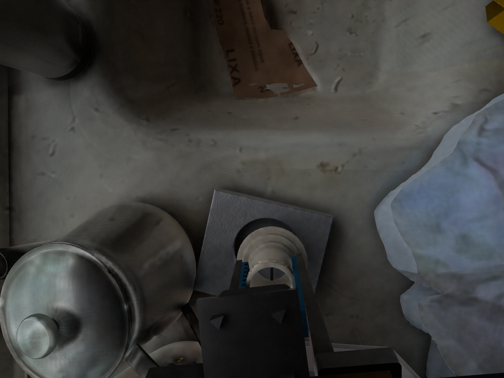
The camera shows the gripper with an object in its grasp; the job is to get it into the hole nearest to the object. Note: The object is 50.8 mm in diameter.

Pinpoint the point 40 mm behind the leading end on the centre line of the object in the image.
[271, 280]
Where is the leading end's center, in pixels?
[272, 261]
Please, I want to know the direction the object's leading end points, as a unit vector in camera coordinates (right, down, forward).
[0.08, -0.04, 1.00]
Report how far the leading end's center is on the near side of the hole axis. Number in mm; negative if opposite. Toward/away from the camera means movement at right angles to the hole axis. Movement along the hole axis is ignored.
-0.5
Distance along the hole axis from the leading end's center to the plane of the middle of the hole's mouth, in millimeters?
Can't tell exactly when looking along the axis: about 15 to 41 mm. A look from the side would settle it.
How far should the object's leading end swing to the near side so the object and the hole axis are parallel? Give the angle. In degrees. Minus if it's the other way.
+1
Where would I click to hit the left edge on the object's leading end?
[237, 257]
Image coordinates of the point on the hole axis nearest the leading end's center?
[265, 260]
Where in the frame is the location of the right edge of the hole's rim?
[301, 256]
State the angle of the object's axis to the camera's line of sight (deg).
16°
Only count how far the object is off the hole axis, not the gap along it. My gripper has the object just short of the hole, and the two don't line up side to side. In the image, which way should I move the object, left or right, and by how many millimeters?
Left, 4.8 mm
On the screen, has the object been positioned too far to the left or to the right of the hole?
It has been positioned too far to the right.
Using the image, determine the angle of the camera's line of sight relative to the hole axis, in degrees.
15°
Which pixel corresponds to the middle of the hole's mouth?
[266, 252]
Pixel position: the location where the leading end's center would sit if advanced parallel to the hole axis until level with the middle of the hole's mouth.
[272, 253]
